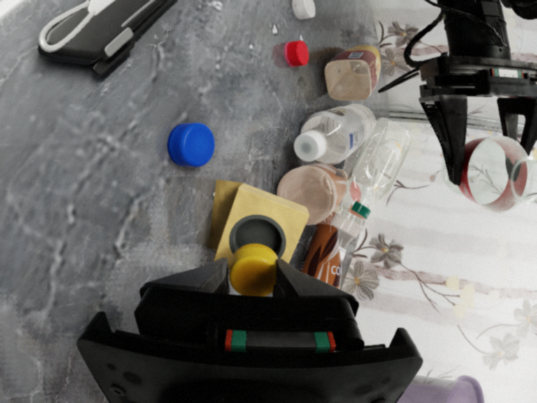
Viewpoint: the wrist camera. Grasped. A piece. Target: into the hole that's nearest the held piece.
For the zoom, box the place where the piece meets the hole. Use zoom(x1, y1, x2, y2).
zoom(200, 180, 330, 310)
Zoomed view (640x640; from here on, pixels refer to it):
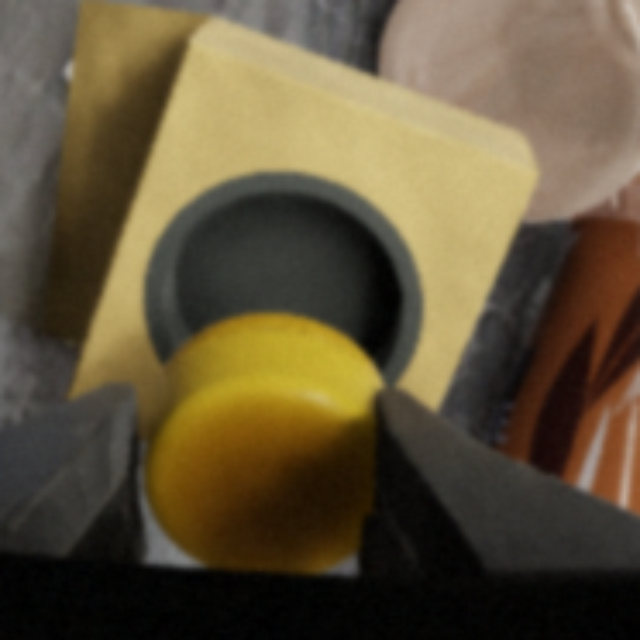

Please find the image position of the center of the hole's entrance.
[281, 307]

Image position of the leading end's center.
[270, 417]

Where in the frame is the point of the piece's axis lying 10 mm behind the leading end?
[269, 460]

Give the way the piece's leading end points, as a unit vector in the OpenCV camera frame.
[-0.03, -0.32, 0.95]

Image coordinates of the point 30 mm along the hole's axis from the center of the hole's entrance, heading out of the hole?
[259, 395]

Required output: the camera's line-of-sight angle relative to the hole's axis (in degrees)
21

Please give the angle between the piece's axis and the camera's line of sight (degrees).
32

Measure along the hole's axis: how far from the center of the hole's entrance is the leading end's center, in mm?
18 mm

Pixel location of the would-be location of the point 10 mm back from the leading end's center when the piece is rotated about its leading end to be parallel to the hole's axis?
[262, 451]

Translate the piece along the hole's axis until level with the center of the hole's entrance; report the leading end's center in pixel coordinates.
[282, 364]

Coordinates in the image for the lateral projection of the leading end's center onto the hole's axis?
[269, 355]

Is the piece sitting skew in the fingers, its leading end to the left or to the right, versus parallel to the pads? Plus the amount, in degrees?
1° left

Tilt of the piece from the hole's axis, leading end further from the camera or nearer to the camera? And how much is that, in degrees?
6° nearer

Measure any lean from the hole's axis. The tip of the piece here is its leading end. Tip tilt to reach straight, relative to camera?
6° away from the camera.

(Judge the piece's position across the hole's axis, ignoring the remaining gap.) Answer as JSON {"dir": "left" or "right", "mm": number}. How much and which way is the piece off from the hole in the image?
{"dir": "right", "mm": 2}

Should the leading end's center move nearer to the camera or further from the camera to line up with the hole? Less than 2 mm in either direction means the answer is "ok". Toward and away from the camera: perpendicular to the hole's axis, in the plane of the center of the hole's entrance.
Nearer

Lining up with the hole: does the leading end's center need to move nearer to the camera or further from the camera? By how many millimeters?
8 mm nearer

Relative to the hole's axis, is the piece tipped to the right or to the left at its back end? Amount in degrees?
6° right

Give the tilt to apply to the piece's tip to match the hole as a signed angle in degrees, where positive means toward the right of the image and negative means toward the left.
+6°

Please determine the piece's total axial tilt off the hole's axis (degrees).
8
